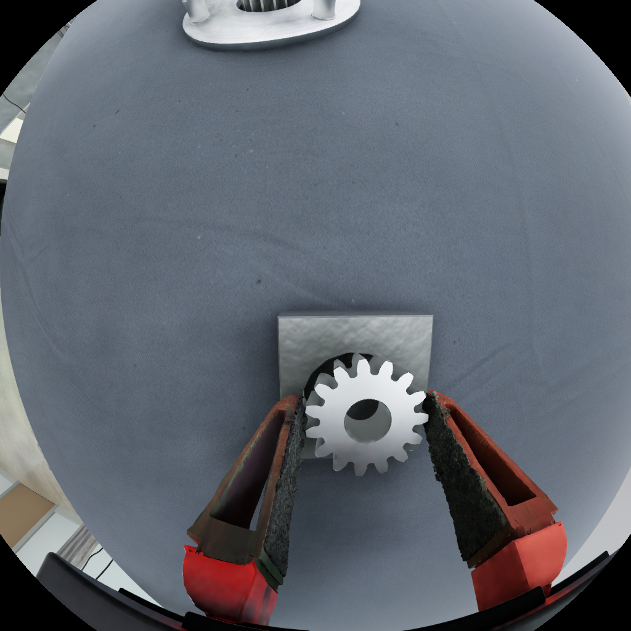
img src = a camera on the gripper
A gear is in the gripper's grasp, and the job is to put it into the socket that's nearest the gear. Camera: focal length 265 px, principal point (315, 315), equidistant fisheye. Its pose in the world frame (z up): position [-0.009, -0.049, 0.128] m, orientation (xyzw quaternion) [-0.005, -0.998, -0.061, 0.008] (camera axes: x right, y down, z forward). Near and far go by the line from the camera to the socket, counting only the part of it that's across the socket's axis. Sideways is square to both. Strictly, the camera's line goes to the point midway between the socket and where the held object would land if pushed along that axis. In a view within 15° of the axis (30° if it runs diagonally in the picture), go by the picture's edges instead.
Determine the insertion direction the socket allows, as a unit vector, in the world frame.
[0.00, 0.00, -1.00]

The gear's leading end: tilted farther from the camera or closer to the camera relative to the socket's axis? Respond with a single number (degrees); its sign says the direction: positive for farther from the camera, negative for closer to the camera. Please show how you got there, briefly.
If it were straight, the gear would be seen about 28° from end-on
It's seen about 16° from end-on
Its tail end leans 28 - 16 = 12° closer to the camera, so its leading end points farther from the camera
=> 12

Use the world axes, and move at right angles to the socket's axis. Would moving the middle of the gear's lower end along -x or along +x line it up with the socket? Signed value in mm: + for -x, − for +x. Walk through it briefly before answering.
Move right ≈ -2.9 mm, along [-0.94, -0.35, 0.00]
Move farther from the camera ≈ 0.2 mm, along [-0.35, 0.94, 0.00]
x: -2.9 × -0.94 + 0.2 × -0.35 = 2.7 mm
=> -2.7

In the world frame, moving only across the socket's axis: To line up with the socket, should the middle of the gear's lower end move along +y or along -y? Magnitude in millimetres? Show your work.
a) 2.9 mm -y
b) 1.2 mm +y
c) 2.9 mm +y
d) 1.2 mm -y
Move right ≈ -2.9 mm, along [-0.94, -0.35, 0.00]
Move farther from the camera ≈ 0.2 mm, along [-0.35, 0.94, 0.00]
y: -2.9 × -0.35 + 0.2 × 0.94 = 1.2 mm
=> b

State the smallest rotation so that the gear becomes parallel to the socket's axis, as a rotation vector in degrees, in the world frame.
[-12, -5, 0]
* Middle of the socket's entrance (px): (352, 400)
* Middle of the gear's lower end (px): (360, 402)
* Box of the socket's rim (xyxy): [302, 353, 399, 440]
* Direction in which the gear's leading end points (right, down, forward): [0.07, 0.08, 0.99]
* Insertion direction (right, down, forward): [-0.02, -0.12, 0.99]
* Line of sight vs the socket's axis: 27°
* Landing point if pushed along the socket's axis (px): (358, 397)
